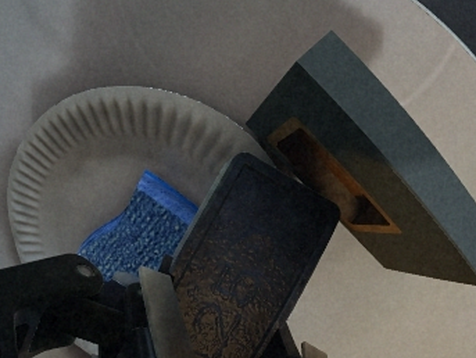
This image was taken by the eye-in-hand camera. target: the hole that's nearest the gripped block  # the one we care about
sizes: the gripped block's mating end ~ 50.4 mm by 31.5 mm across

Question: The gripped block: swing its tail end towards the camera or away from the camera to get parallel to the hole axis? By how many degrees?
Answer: 6° towards
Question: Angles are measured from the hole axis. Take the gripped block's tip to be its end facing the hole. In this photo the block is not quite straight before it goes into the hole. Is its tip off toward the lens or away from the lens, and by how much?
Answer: Toward the lens, 6°
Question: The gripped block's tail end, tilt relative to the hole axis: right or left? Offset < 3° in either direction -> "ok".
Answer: right
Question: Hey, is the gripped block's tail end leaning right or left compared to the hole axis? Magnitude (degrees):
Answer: 15° right
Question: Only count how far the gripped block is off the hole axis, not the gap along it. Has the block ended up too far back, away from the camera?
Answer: Yes
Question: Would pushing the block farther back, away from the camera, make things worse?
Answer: Yes
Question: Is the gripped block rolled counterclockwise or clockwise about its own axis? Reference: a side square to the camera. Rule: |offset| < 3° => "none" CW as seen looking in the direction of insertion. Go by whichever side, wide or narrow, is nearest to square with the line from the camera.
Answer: clockwise
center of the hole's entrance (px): [329, 182]
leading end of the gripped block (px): [284, 181]
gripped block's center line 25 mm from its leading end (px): [256, 232]
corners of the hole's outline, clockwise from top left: [274, 144], [300, 127], [392, 225], [350, 224]
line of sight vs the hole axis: 69°
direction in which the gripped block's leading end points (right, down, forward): [0.48, -0.84, 0.25]
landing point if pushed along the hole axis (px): [296, 168]
